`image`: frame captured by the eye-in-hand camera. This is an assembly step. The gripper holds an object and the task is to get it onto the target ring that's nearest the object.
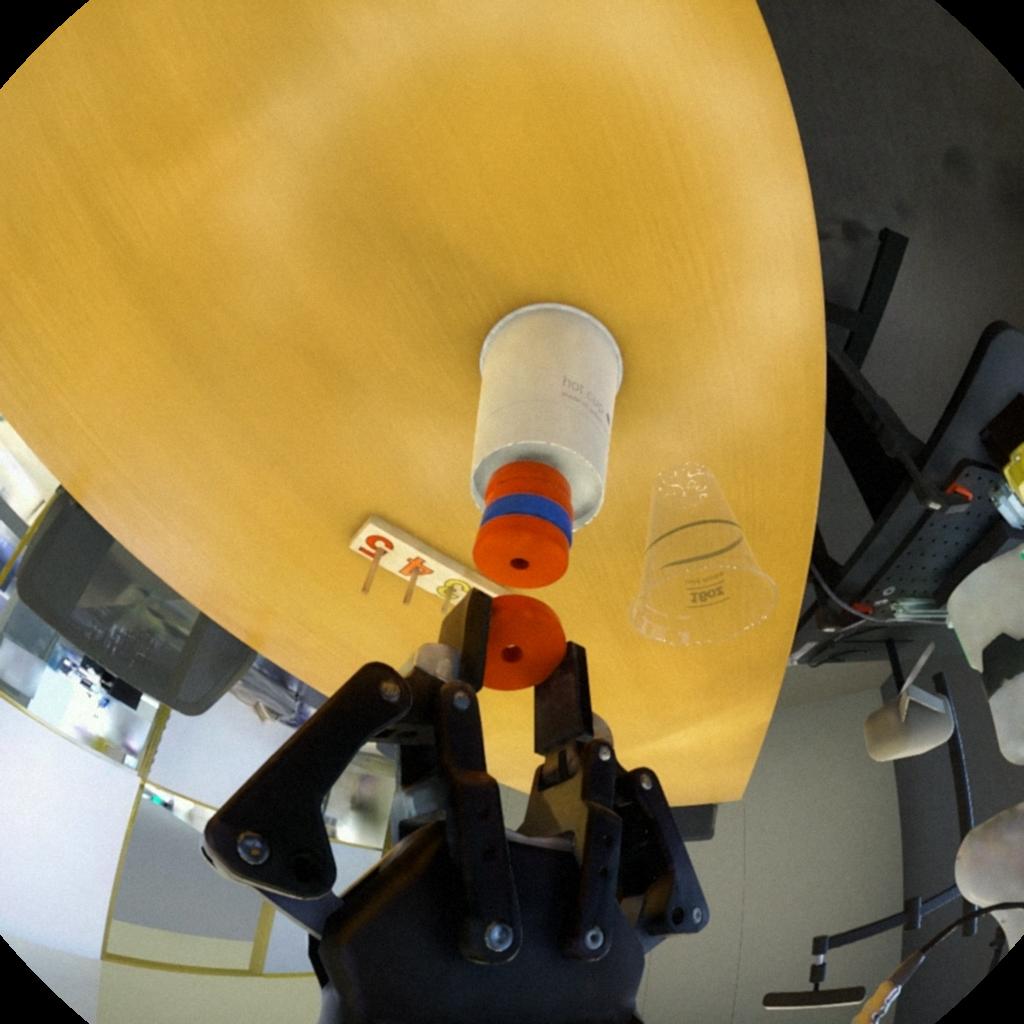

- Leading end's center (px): (509,636)
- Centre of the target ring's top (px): (519,564)
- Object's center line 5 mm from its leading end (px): (510,645)
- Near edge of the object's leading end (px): (510,592)
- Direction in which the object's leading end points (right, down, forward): [-0.10, -0.39, 0.91]
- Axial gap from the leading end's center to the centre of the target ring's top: 29.8 mm
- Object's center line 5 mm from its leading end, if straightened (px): (507,649)
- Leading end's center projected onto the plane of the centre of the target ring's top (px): (519,567)
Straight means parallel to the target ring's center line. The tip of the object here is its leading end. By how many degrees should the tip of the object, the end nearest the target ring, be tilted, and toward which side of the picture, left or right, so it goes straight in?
10.5° to the right
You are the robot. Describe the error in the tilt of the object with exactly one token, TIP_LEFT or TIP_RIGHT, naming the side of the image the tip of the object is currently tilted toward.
TIP_LEFT
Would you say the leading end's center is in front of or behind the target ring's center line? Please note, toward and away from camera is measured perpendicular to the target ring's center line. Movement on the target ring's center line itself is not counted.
Behind
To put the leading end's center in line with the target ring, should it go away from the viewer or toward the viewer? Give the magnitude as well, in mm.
Toward, 2.3 mm
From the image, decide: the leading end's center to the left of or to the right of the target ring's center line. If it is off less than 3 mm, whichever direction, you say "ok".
ok
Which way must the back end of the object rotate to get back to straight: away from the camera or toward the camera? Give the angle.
Away from the camera, 26.0°
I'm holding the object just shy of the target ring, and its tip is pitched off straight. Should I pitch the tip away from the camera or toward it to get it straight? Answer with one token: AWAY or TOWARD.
TOWARD
